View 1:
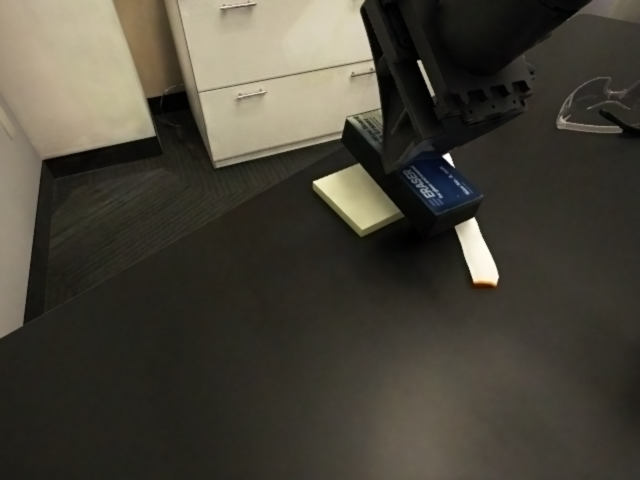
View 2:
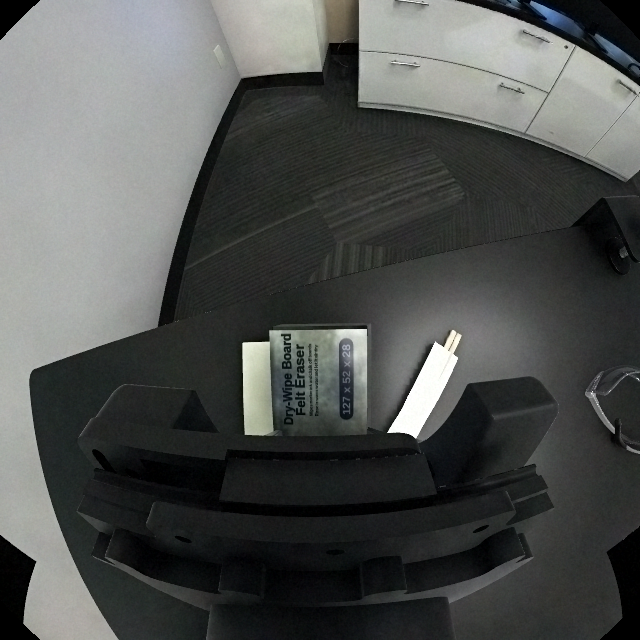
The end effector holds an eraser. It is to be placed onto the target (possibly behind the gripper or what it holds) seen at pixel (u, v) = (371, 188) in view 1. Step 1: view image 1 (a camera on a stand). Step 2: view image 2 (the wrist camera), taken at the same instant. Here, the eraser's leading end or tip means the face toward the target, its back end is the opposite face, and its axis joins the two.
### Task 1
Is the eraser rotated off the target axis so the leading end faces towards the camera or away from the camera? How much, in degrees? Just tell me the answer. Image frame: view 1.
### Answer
Away, 5°
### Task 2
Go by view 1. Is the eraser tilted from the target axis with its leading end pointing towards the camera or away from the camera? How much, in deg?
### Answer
Away, 5°
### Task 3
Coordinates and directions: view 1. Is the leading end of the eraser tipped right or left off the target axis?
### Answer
Left
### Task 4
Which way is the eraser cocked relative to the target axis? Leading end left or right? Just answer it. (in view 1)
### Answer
Left
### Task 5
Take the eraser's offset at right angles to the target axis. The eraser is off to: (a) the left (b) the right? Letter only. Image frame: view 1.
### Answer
b
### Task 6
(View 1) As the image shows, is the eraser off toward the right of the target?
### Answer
Yes
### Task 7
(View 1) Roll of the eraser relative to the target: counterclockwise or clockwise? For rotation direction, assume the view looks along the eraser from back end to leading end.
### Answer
Clockwise
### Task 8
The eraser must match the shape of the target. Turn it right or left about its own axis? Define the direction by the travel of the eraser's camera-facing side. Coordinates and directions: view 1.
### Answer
Right
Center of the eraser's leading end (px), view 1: (403, 177)
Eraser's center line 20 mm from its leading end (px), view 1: (409, 160)
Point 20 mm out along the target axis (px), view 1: (372, 170)
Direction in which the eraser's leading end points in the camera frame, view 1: [-0.11, 0.61, 0.78]
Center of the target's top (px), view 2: (296, 398)
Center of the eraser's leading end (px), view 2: (327, 426)
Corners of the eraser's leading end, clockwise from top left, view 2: (281, 324), (371, 322), (367, 508), (289, 508)
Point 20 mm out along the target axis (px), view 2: (290, 400)
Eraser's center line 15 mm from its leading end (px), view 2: (327, 435)
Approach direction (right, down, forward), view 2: [0.12, 0.19, 0.98]
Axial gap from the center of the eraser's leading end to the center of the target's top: 13.8 mm
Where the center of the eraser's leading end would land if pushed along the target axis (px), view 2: (329, 423)
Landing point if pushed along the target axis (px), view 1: (401, 190)
